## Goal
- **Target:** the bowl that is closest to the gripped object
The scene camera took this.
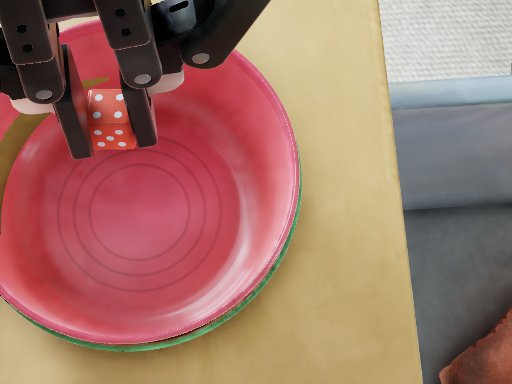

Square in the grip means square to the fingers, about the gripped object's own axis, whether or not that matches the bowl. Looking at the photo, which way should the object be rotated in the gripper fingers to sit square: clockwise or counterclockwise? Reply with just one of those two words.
counterclockwise

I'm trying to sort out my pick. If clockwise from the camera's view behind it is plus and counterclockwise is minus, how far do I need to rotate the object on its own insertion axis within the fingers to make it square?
-10°

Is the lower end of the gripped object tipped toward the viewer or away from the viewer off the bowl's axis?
toward

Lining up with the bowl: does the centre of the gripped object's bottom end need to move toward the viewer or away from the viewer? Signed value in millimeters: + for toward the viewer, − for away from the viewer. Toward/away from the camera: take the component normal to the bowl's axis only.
8

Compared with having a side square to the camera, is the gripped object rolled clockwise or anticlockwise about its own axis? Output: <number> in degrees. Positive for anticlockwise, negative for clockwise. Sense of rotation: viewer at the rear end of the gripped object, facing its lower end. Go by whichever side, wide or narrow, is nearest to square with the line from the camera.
-18

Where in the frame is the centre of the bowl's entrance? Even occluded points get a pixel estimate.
[126, 172]

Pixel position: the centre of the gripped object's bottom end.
[115, 132]

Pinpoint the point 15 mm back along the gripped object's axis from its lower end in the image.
[108, 106]

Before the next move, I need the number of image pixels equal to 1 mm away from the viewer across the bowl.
2.7

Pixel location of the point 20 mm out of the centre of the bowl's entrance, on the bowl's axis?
[120, 152]

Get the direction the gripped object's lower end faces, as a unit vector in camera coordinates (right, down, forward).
[0.07, 0.53, 0.85]

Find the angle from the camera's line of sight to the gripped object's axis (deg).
36 deg

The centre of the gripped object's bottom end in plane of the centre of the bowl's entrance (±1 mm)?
no

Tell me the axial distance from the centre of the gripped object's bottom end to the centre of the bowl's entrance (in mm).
18 mm

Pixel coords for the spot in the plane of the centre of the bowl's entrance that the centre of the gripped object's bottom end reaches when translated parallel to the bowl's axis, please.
[121, 150]

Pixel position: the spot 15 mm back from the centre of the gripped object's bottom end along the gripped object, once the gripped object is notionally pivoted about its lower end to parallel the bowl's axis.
[110, 115]

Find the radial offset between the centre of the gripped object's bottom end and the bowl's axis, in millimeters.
8 mm
